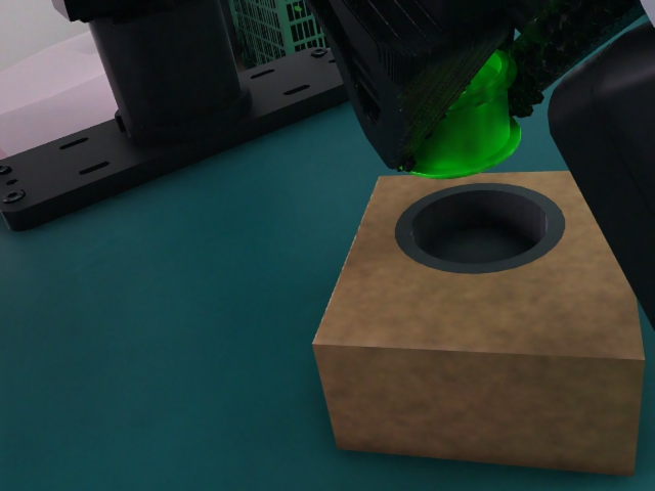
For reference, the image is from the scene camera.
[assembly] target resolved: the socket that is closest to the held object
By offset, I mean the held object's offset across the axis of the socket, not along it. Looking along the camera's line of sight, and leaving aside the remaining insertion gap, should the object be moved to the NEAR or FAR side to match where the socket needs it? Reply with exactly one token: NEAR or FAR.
NEAR
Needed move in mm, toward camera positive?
8.2 mm
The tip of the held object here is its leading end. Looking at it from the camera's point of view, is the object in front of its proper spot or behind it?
behind
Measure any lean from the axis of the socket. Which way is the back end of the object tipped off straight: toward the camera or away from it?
The back end is tipped toward the camera.
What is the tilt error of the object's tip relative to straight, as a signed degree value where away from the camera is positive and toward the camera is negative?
+5.5°
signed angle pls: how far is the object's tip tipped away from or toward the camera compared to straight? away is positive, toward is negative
+5.5°
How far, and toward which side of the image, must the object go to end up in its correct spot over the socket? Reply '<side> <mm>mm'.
right 4.7mm
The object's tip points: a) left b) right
b
